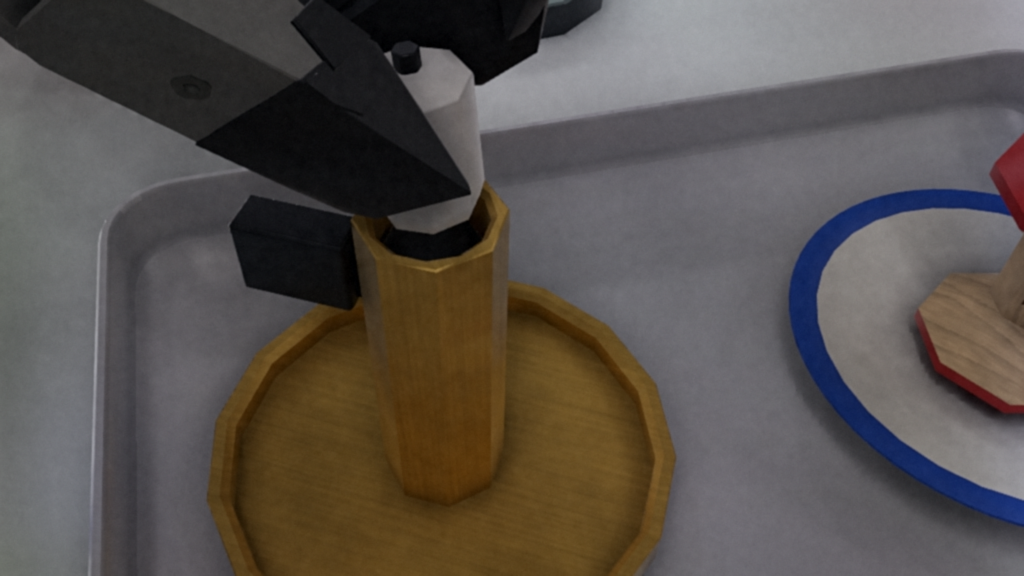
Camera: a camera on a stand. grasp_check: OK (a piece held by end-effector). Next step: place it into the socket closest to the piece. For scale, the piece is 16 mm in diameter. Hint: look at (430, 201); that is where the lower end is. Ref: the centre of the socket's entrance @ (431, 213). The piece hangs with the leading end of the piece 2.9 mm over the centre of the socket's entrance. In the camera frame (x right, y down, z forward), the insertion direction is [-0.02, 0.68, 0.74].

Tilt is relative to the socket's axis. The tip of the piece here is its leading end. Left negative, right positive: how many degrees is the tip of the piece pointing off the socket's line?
5°

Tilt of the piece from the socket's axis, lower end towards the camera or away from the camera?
Towards

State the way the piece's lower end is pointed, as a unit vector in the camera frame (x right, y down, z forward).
[0.06, 0.69, 0.72]

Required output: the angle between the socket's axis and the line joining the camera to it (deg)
47 degrees

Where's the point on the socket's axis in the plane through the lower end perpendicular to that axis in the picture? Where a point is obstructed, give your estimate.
(430, 200)

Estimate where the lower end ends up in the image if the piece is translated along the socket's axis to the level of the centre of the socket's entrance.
(431, 215)

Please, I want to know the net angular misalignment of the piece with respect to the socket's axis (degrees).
5 degrees
